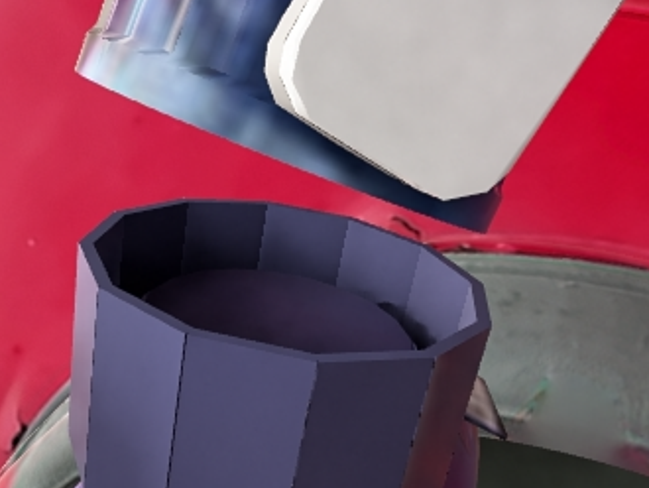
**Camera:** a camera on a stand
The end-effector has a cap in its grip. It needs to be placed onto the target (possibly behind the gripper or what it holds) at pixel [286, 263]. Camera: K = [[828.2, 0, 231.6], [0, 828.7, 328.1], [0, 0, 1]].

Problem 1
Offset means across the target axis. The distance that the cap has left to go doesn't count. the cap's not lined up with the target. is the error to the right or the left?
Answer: to the left

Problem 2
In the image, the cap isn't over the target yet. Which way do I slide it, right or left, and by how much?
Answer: Right, 2.5 mm

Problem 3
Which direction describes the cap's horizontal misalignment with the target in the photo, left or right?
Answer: Left

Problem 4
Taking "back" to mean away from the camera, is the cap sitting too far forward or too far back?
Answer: too far back

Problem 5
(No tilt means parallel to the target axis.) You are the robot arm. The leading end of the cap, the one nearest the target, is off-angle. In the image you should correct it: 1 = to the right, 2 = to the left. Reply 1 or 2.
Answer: 1

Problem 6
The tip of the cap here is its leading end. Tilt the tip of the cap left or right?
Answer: Right

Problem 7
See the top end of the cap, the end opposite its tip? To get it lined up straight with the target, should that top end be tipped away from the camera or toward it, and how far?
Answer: Toward the camera, 11.1 degrees.
